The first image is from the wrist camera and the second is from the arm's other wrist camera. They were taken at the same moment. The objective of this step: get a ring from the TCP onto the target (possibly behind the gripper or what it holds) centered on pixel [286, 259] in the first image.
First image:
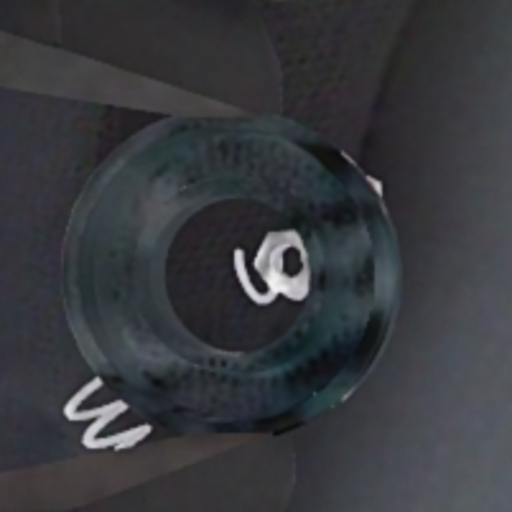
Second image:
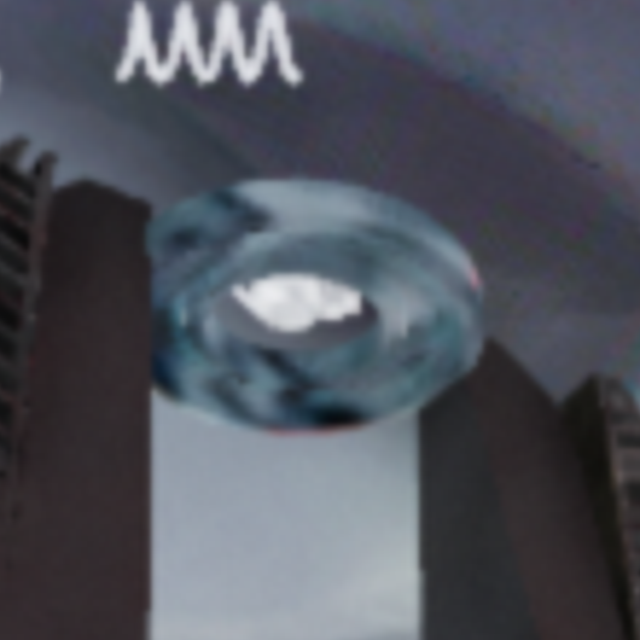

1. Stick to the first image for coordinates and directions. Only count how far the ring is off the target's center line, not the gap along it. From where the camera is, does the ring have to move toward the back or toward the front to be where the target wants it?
front

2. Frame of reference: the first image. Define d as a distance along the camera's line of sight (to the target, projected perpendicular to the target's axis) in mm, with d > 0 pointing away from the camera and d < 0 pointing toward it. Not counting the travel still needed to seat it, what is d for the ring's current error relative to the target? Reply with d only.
5

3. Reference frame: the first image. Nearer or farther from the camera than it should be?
farther

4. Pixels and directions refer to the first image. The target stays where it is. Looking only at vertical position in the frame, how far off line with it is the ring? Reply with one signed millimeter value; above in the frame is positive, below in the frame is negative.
-3 mm

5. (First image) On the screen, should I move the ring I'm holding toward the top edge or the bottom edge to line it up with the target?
top

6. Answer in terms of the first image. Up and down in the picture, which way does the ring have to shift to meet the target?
Up
